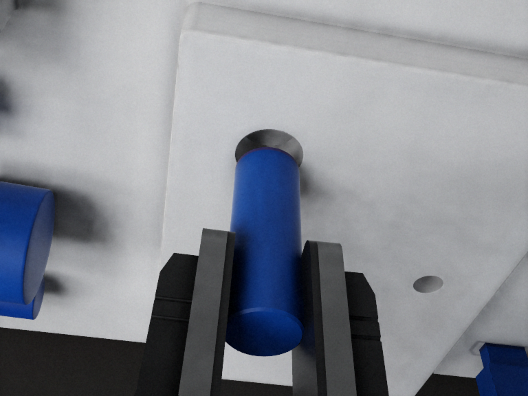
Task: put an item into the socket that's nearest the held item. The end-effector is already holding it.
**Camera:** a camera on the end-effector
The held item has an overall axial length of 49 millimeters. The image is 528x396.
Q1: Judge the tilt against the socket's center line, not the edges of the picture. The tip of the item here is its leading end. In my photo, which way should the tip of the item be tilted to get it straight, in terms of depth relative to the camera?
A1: Toward the camera
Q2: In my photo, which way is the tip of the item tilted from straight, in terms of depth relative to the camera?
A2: Away from the camera
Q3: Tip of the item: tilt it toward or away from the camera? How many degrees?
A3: Toward, 3°
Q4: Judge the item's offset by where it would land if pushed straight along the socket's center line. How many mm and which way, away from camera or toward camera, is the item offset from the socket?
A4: 4.4 mm away from the camera.
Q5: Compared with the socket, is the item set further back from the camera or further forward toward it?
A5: Further back
